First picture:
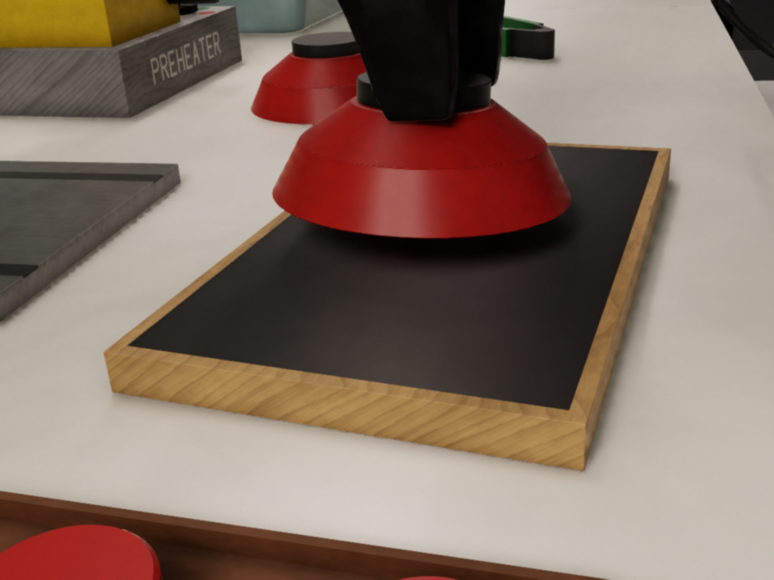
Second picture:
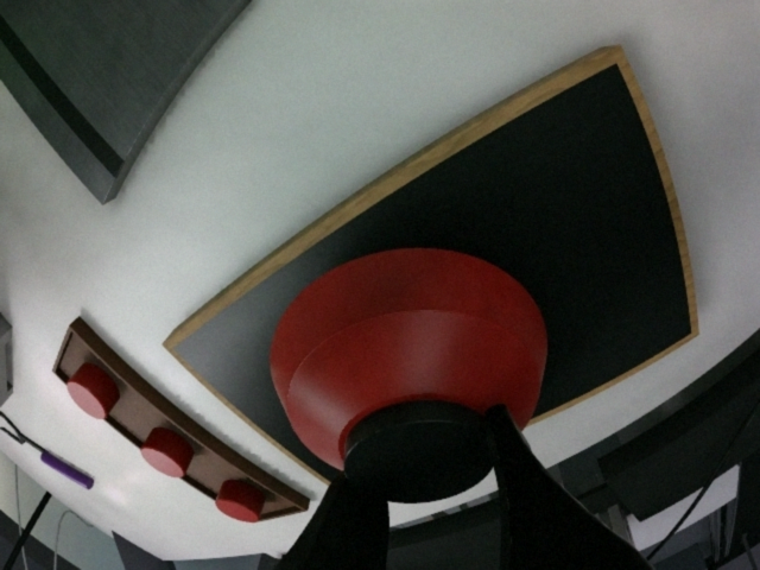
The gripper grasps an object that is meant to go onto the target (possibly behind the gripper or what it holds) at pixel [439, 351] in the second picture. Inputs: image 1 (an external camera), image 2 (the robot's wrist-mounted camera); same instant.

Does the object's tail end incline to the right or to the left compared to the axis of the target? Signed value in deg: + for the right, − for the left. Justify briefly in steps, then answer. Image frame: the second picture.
Leading end at (411, 379)
30 mm back along its center line: (418, 443)
If it were straight, that would be at (410, 443)
The difference has a component of 8.5 px to the right
At about 3.18 px/mm, that's 8.5 / 3.18 = 2.7 mm
Its tail end leans asin(2.7 / 30) = 5° that way, so its leading end points to the left
Final answer: 5

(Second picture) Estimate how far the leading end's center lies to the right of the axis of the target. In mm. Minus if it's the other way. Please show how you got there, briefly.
Leading end at (411, 379), target at (439, 351)
Gap along the axis ≈ 17.2 mm
Pushed straight on, it lands at (412, 350)
Its miss has a component of 27.0 px to the left
Scale that way ≈ 2.44 px/mm
Offset = 27.0 / 2.44 = 11.1 mm
Final answer: -11.1

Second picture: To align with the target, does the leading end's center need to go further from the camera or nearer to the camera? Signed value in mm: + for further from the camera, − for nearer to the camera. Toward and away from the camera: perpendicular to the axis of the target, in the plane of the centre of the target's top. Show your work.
The second picture: leading end at (411, 379), target at (439, 351)
The first picture: leading end at (420, 191), target at (447, 228)
Let g be the gap along the axis, d the offset away from the second picture's camera, and s the offset to the right in the second picture
s ≈ -11.0 mm
In the second picture it looks 9.4 mm out along the axis: 0.64 g + 0.77 d + 0.04 s = 9.4
In the first picture it looks 13.6 mm out along the axis: 0.93 g - 0.27 d + 0.25 s = 13.6
Solving: g = 17.2 mm, d = -1.5 mm
Final answer: 1.5

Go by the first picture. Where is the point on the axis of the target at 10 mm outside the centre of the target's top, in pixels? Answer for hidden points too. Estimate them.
(446, 202)

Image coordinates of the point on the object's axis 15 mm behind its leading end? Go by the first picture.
(422, 149)

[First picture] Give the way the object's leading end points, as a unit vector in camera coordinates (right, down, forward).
[-0.01, 0.93, 0.37]

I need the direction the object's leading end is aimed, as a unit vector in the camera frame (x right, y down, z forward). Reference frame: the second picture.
[-0.01, -0.49, 0.87]

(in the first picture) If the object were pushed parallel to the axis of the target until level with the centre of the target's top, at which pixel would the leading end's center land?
(422, 235)
